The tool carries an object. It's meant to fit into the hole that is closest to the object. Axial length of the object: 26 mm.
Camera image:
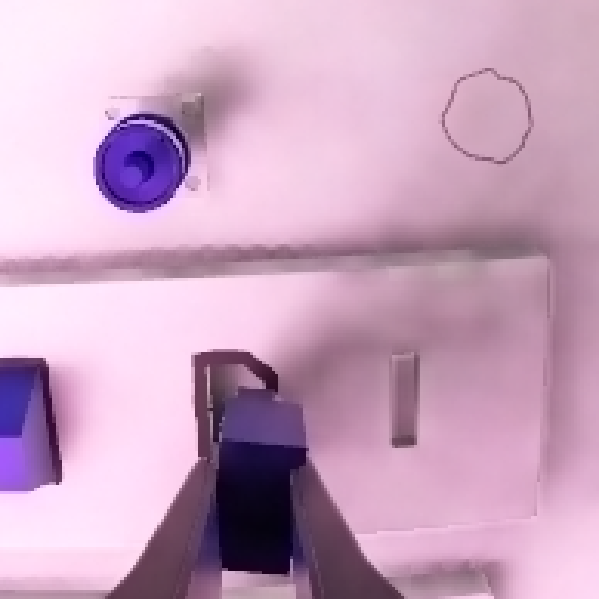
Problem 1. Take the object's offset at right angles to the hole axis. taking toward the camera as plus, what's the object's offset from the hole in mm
-2.2 mm
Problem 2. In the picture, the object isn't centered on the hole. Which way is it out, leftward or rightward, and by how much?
Rightward, 3.1 mm
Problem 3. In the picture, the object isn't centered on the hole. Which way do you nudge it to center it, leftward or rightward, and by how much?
Leftward, 3.1 mm
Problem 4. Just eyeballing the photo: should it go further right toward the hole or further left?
It should go further left.
